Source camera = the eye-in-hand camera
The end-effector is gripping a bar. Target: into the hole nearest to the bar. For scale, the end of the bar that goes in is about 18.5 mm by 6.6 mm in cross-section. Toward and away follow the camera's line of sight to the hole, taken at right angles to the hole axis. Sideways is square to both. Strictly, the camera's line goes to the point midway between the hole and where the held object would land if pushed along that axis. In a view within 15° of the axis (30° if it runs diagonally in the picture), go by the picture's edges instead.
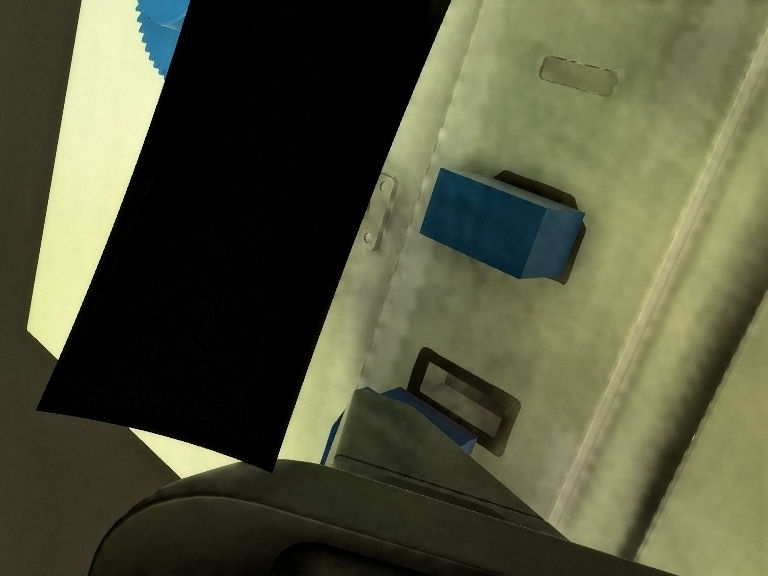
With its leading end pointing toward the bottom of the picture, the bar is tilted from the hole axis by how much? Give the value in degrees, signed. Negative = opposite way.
-3
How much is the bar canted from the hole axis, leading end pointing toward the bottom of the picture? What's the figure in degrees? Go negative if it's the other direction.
-3
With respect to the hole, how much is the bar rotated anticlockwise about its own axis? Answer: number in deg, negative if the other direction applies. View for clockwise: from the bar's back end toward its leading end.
-1
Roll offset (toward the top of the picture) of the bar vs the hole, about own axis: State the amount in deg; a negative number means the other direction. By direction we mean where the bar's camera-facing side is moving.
-1
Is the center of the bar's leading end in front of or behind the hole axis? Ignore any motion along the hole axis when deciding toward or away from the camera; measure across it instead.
behind
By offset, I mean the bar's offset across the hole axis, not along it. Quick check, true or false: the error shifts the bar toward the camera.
False
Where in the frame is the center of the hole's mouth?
(459, 399)
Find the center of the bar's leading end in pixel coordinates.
(432, 425)
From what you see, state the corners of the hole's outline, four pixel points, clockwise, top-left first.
(427, 360), (507, 407), (493, 440), (416, 392)
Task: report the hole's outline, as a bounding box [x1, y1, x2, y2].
[416, 360, 507, 440]
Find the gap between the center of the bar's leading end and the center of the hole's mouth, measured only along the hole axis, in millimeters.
8.5 mm
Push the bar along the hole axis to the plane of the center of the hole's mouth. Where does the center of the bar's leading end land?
(455, 416)
